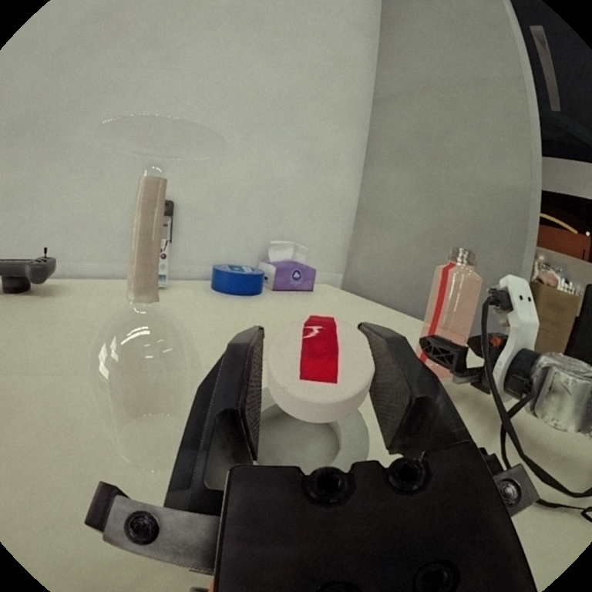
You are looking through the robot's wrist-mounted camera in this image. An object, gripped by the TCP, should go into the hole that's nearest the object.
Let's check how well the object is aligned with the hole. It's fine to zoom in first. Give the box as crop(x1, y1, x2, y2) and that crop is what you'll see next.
crop(160, 310, 390, 540)
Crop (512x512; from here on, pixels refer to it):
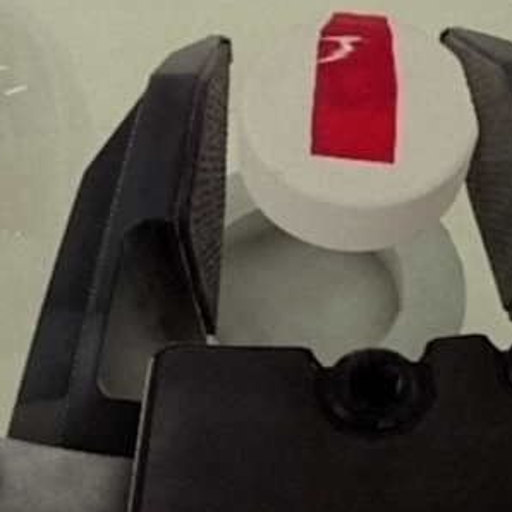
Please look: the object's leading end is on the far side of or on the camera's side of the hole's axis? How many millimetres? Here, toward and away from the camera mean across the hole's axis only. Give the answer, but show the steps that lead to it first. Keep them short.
Leading end at (354, 146), hole at (299, 281)
Gap along the axis ≈ 28.8 mm
Pushed straight in, it lands at (350, 234)
Its miss has a component of 46.4 px away from the camera
Scale that way ≈ 4.09 px/mm
Offset = 46.4 / 4.09 = 11.3 mm
So: Far side, 11.3 mm
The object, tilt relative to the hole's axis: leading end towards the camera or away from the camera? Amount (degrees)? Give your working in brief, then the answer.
Leading end at (354, 146)
10 mm back along its center line: (359, 112)
If it were straight, that would be at (356, 105)
The difference has a component of 6.5 px towards the camera
At about 4.34 px/mm, that's 6.5 / 4.34 = 1.5 mm
Its back end leans asin(1.5 / 10) = 9° that way, so its leading end points away from the camera
So: Away, 9 deg
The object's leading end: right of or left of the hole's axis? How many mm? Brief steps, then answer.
Leading end at (354, 146), hole at (299, 281)
Gap along the axis ≈ 28.8 mm
Pushed straight in, it lands at (350, 234)
Its miss has a component of 50.9 px right
Scale that way ≈ 4.96 px/mm
Offset = 50.9 / 4.96 = 10.3 mm
So: Right, 10.3 mm
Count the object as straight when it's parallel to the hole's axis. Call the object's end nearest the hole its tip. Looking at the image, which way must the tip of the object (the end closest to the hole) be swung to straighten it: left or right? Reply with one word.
right
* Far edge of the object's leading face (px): (350, 59)
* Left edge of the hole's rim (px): (196, 277)
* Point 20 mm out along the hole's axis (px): (295, 228)
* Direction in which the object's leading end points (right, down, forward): [-0.01, 0.76, 0.64]
